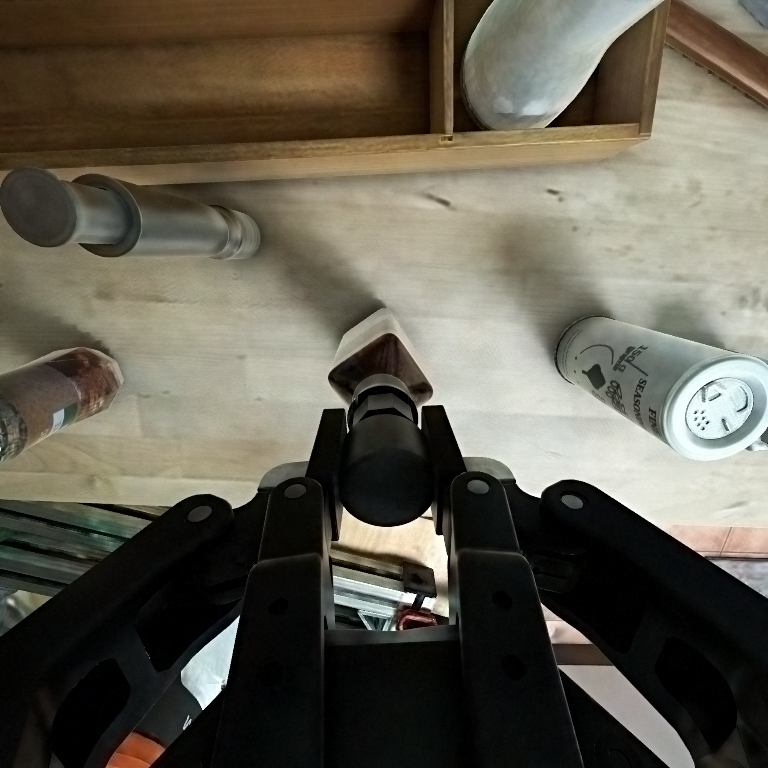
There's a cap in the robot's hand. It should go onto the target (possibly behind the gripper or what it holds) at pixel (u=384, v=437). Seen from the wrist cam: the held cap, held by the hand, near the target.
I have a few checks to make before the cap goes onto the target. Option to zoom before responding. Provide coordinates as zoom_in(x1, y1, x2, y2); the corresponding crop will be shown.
zoom_in(310, 370, 470, 530)
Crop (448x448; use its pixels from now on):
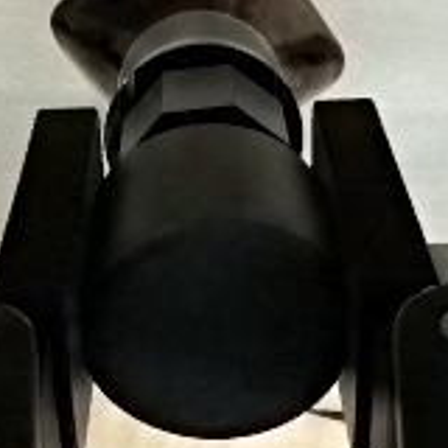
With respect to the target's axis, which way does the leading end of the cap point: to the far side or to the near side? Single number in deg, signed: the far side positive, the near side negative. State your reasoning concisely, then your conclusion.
If it were straight, the cap would be seen about 28° from end-on
It's seen about 36° from end-on
Its back end leans 36 - 28 = 8° to the far side, so its leading end points to the near side
So: -8
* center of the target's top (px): [207, 188]
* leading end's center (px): [211, 227]
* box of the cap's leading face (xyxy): [90, 123, 329, 322]
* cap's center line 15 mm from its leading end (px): [214, 317]
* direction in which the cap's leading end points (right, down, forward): [-0.02, -0.44, 0.90]
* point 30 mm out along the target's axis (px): [214, 331]
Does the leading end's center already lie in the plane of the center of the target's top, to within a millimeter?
no
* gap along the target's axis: 10.1 mm
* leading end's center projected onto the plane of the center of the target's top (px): [209, 187]
